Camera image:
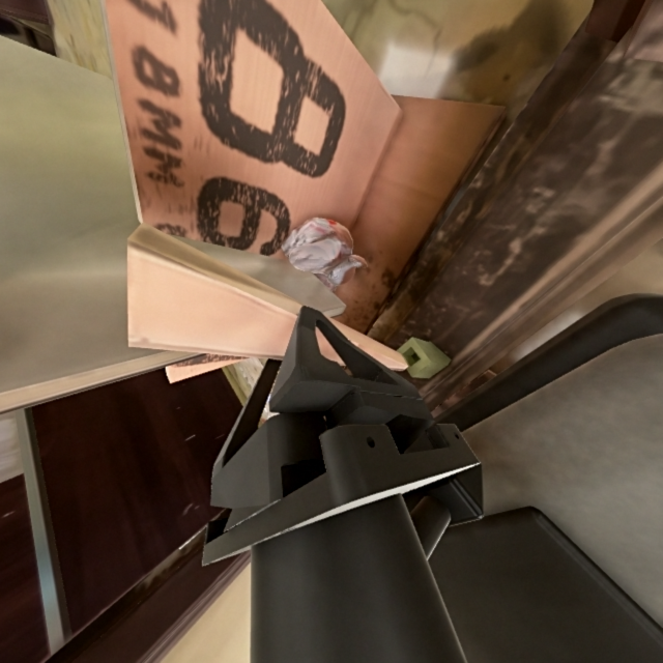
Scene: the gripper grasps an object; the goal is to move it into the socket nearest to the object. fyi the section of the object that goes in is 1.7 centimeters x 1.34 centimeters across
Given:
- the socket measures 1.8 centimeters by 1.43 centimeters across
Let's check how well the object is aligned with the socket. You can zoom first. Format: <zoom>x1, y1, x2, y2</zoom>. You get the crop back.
<zoom>350, 330, 460, 440</zoom>
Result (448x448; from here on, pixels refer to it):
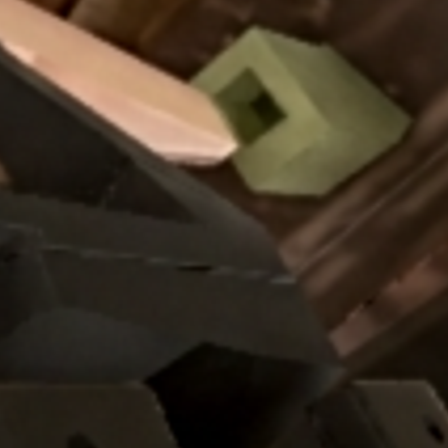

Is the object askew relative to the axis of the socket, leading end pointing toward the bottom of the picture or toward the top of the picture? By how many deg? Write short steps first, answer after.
Leading end at (210, 128)
50 mm back along its center line: (85, 96)
If it were straight, that would be at (91, 111)
The difference has a component of 13.2 px toward the top of the picture
At about 4.38 px/mm, that's 13.2 / 4.38 = 3.0 mm
Its back end leans asin(3.0 / 50) = 3° that way, so its leading end points toward the bottom of the picture
So: Down, 3°

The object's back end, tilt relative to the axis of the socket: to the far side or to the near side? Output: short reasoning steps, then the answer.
If it were straight, the object would be seen about 31° from end-on
It's seen about 34° from end-on
Its back end leans 34 - 31 = 3° to the far side, so its leading end points to the near side
So: Far side

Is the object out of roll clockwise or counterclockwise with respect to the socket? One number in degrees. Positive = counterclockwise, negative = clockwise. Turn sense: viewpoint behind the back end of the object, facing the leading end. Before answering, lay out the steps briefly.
Across its leading end, its midline runs from (198, 138) to (222, 119)
Matched to the socket, that would run from (198, 138) to (222, 119)
So it's rolled about 0°
So: 0

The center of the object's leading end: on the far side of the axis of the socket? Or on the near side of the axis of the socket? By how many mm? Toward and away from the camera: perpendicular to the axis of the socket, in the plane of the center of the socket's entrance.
Far side, 0.4 mm

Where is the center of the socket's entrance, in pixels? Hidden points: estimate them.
(248, 106)

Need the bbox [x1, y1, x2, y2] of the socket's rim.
[212, 65, 287, 147]

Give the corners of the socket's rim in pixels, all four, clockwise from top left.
(212, 96), (249, 65), (287, 116), (247, 147)

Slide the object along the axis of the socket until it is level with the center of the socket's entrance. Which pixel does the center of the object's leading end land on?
(243, 133)
